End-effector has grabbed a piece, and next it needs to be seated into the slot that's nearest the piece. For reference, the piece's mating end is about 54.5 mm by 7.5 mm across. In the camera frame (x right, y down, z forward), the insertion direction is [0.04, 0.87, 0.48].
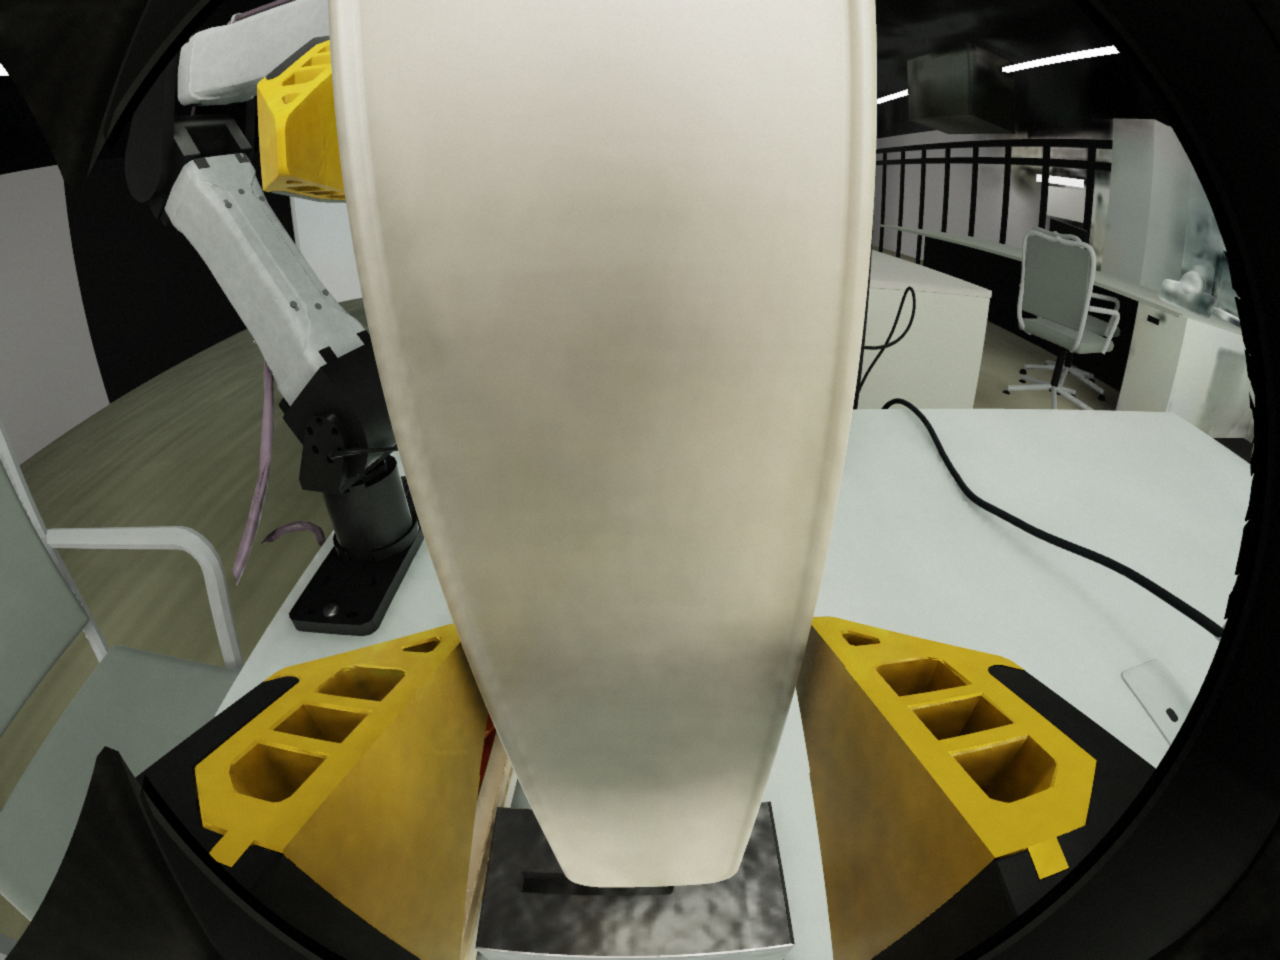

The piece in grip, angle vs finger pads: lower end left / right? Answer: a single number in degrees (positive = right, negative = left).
0
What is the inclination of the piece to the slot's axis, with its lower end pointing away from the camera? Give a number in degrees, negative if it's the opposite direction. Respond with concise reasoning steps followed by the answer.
If it were straight, the piece would be seen about 20° from end-on
It's seen about 17° from end-on
Its rear end leans 20 - 17 = 3° closer to the camera, so its lower end points farther from the camera
Answer: 3
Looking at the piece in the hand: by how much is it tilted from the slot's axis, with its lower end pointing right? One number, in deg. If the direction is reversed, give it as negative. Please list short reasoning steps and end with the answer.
Lower end at (651, 877)
50 mm back along its center line: (647, 824)
If it were straight, that would be at (648, 814)
The difference has a component of 2.6 px left
At about 3.85 px/mm, that's 2.6 / 3.85 = 0.7 mm
Its rear end leans asin(0.7 / 50) = 1° that way, so its lower end points right
Answer: 1
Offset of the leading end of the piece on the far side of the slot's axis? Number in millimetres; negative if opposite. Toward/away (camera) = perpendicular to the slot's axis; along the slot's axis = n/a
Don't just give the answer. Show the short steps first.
Lower end at (651, 877), slot at (594, 883)
Gap along the axis ≈ 16.6 mm
Pushed straight in, it lands at (652, 892)
Its miss has a component of 18.7 px closer to the camera
Scale that way ≈ 2.44 px/mm
Offset = 18.7 / 2.44 = 7.7 mm
Answer: -7.7
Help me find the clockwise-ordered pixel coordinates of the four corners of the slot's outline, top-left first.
(518, 867), (673, 869), (674, 894), (515, 891)
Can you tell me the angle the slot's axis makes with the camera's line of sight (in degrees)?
21 degrees
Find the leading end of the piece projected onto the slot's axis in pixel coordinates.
(589, 867)
